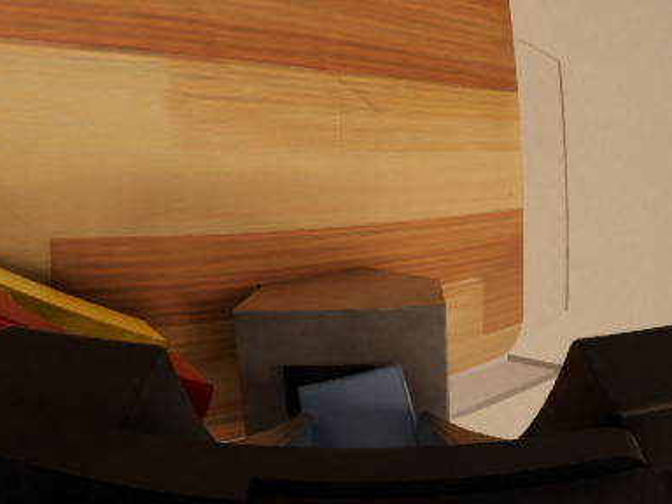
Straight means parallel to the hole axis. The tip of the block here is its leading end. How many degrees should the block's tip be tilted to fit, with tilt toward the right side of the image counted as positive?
3°
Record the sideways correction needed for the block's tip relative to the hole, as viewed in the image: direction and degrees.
Right, 3°
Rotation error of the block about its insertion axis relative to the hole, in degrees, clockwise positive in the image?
-12
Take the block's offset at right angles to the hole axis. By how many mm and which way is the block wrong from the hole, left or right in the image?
11 mm right
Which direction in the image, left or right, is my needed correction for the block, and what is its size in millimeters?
Left, 11 mm
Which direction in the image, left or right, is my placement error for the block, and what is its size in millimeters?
Right, 11 mm
